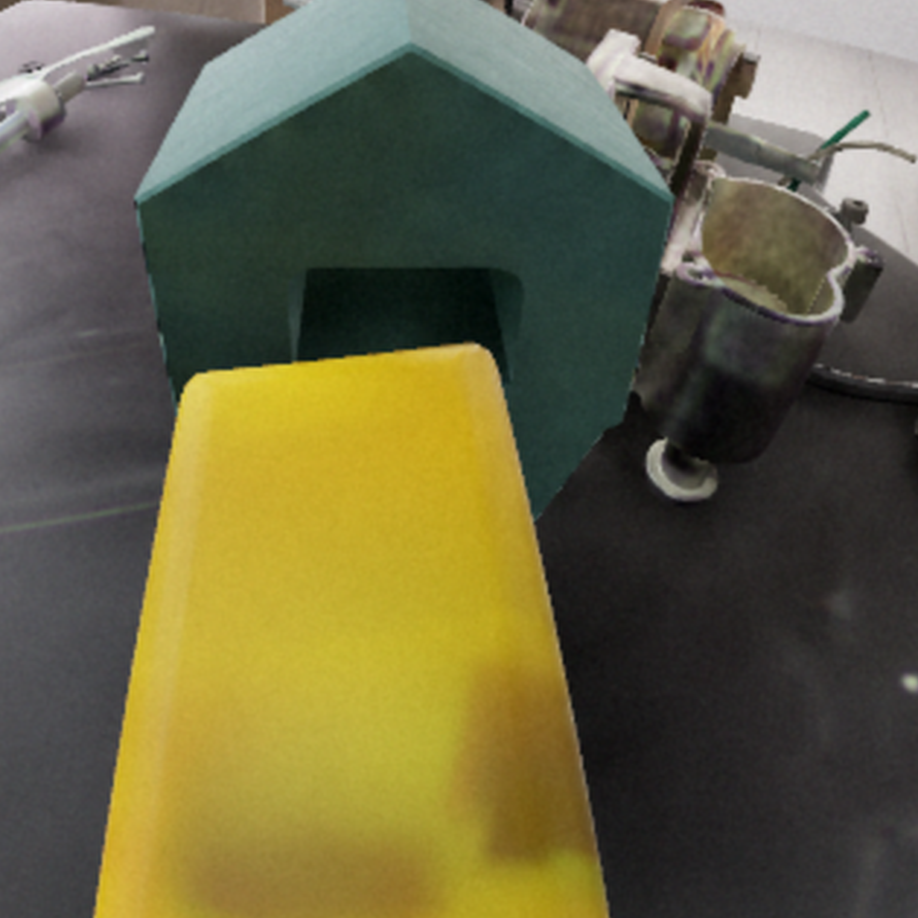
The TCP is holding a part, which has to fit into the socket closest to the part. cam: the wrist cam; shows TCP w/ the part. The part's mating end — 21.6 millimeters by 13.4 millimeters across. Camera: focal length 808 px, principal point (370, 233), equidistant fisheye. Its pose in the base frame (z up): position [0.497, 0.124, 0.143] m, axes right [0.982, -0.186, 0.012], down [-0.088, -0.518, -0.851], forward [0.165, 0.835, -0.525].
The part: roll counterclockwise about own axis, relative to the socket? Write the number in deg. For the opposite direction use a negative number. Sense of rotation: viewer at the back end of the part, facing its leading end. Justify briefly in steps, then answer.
Across its leading end, its midline runs from (207, 422) to (494, 400)
Matched to the socket, that would run from (204, 411) to (493, 412)
So it's rolled about 6° counterclockwise
So: 6
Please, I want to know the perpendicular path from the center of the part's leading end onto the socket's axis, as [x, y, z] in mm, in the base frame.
[4.9, -1.0, -10.3]
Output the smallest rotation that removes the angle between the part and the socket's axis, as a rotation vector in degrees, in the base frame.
[1, 0, 0]
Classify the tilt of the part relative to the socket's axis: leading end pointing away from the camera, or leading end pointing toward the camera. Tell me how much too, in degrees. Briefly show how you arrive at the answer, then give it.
If it were straight, the part would be seen about 45° from end-on
It's seen about 44° from end-on
Its back end leans 45 - 44 = 1° toward the camera, so its leading end points away from the camera
So: away, 1°
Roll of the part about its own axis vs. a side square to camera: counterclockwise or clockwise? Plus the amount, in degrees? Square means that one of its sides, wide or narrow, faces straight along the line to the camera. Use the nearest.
counterclockwise, 9°
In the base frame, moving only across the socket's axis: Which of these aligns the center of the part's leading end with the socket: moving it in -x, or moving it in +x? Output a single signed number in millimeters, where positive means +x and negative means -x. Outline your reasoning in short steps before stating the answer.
Move right ≈ 4.7 mm, along [0.98, -0.19, 0.03]
Move away from the camera ≈ 10.4 mm, along [0.03, -0.01, -1.00]
x: 4.7 × 0.98 + 10.4 × 0.03 = 4.9 mm
So: 4.9
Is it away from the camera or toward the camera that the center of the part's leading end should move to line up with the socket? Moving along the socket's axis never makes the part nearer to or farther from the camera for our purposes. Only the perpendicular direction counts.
away
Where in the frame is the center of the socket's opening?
(405, 328)
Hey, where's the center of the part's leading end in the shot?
(348, 413)
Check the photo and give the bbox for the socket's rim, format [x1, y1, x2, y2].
[283, 266, 527, 384]
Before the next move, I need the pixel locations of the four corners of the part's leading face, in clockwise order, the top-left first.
(185, 354), (492, 328), (495, 462), (227, 481)
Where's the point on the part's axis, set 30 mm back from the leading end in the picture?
(334, 849)
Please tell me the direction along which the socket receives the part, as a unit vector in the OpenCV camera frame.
[0.00, -0.52, 0.85]
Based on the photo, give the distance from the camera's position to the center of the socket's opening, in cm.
8.0 cm
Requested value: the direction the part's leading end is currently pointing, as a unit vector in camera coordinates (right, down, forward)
[0.00, -0.51, 0.86]
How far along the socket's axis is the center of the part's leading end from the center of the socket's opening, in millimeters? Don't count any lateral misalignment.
22.6 mm
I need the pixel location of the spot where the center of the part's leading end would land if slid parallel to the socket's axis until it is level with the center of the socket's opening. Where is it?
(355, 240)
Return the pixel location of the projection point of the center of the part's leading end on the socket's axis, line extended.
(413, 507)
